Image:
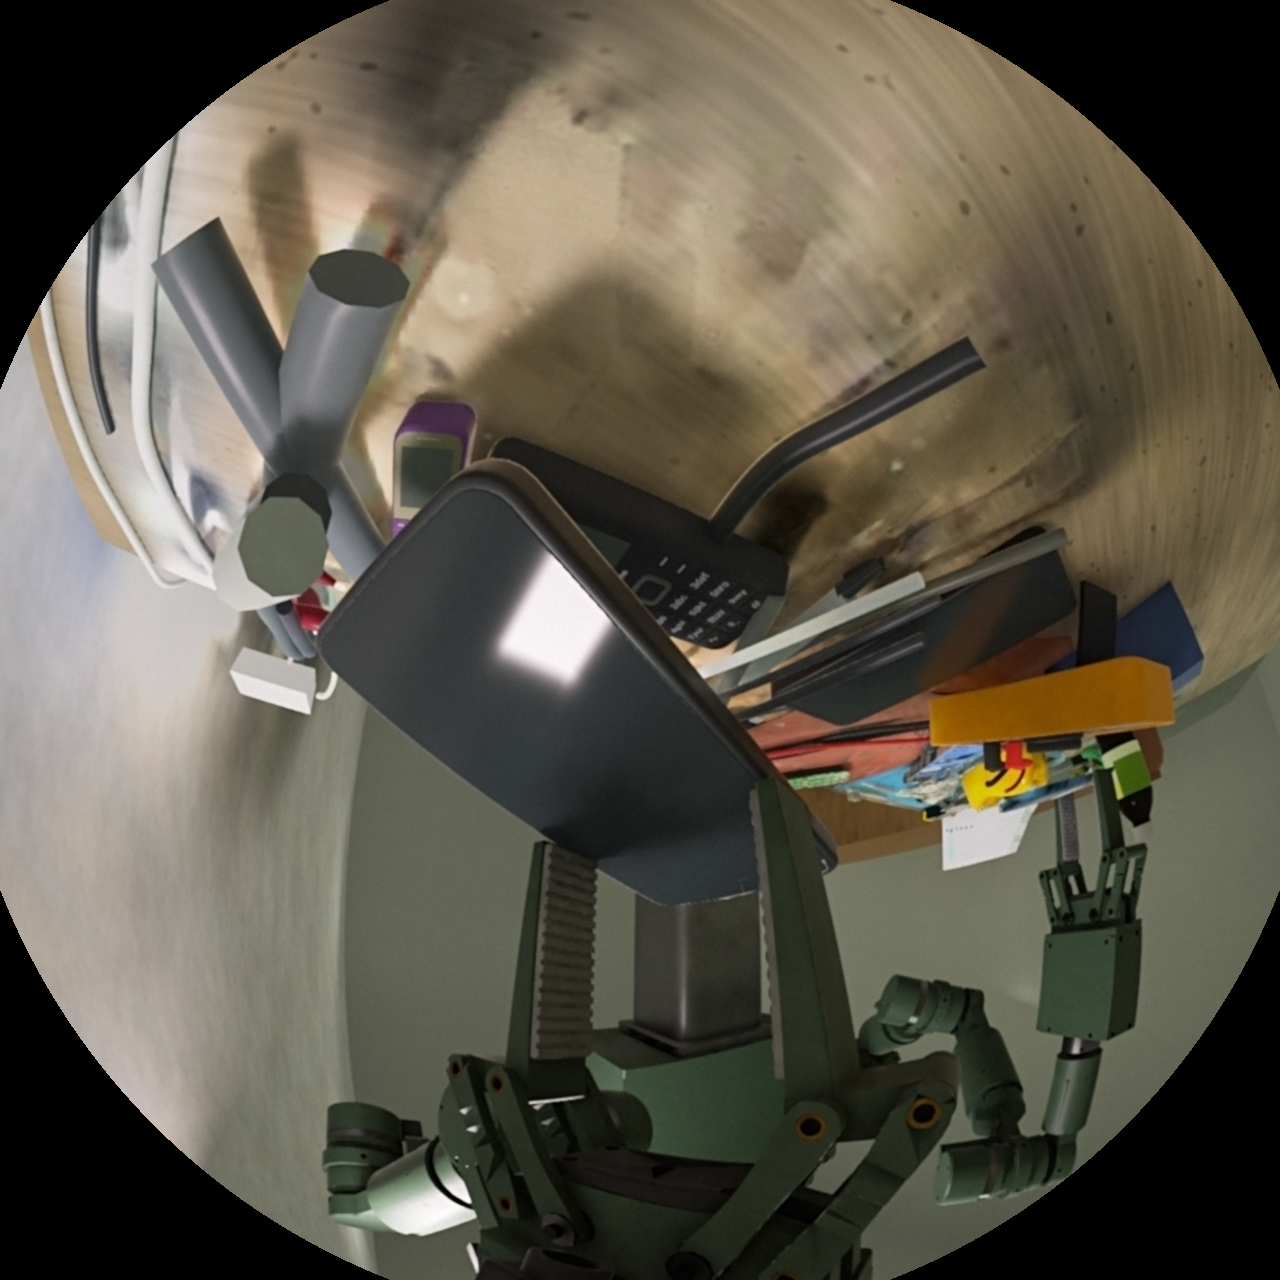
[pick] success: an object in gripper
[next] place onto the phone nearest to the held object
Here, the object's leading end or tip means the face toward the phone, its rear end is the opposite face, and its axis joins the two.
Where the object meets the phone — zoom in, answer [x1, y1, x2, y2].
[50, 310, 840, 1100]
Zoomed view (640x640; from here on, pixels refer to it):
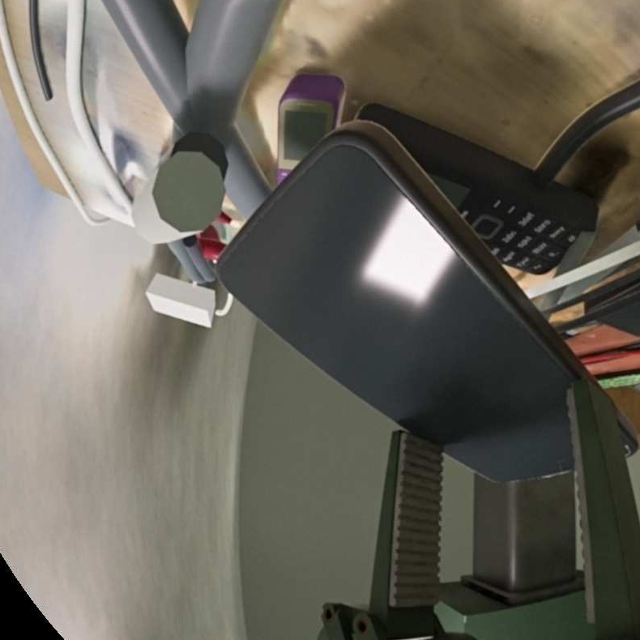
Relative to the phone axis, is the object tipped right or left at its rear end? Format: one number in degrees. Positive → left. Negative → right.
7
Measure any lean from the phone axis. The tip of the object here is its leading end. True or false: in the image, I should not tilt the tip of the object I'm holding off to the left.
False
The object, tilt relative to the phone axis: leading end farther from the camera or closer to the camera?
farther
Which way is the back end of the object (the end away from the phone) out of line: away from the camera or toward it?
Toward it
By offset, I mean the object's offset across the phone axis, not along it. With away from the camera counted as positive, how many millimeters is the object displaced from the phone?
3.2 mm
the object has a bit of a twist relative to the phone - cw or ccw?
cw
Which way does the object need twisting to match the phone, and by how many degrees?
Counterclockwise, 22°
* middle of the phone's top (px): (460, 218)
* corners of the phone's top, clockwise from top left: (353, 133), (591, 231), (531, 276), (326, 208)
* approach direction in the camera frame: [0.01, -0.85, 0.53]
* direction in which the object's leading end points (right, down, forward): [0.11, -0.62, 0.78]
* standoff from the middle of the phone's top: 63.6 mm
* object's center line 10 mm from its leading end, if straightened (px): (459, 397)
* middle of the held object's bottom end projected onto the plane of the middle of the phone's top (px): (465, 223)
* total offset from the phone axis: 3.9 mm
